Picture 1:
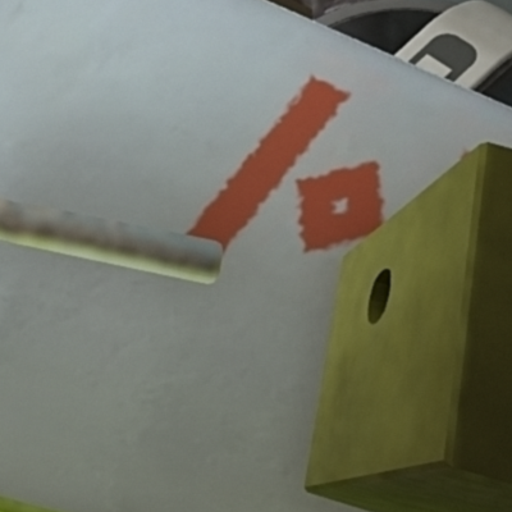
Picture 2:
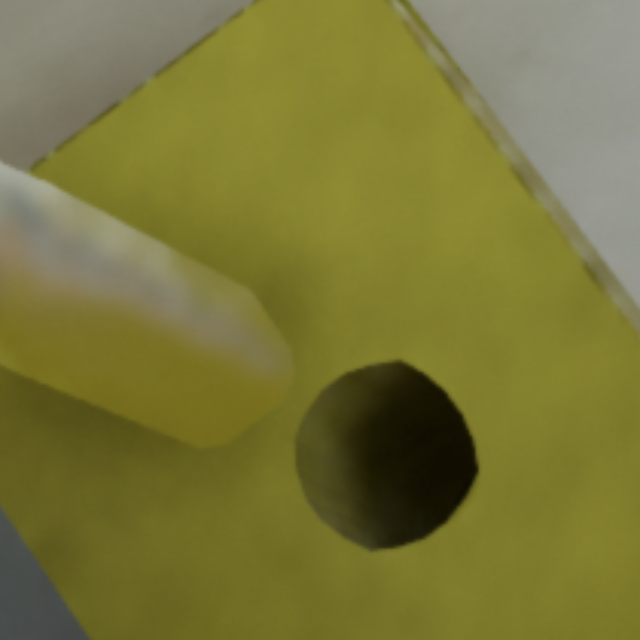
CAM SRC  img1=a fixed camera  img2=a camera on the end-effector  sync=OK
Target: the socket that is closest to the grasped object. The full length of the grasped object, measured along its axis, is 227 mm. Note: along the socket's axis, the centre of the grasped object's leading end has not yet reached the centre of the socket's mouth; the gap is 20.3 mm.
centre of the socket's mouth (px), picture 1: (379, 295)
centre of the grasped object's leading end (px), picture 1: (219, 264)
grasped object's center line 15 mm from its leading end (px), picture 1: (107, 240)
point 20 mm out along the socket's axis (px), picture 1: (227, 251)
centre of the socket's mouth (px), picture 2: (385, 454)
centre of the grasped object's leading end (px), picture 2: (223, 367)
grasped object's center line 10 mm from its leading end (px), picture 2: (133, 323)
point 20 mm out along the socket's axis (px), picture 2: (282, 393)
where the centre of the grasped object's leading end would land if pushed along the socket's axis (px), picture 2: (334, 431)
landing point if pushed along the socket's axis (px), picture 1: (372, 308)
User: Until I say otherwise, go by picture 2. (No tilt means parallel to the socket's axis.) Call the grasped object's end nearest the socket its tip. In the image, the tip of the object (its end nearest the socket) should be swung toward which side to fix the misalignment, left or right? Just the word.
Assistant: left
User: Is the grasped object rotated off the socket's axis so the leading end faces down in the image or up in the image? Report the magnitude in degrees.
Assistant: down, 1.2°
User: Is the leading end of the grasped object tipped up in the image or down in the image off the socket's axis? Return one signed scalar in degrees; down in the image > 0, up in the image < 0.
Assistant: 1.2
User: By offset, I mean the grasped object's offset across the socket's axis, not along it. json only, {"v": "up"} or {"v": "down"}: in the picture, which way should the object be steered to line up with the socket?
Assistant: {"v": "down"}
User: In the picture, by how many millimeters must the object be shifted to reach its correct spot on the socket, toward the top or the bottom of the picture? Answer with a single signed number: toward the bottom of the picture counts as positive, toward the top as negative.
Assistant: +1.0 mm
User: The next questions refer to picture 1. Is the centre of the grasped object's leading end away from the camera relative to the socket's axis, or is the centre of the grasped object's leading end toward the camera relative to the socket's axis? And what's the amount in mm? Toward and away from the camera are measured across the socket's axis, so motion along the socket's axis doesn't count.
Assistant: away, 1.5 mm
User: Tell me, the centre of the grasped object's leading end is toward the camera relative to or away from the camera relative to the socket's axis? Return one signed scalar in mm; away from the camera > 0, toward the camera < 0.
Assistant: 1.5
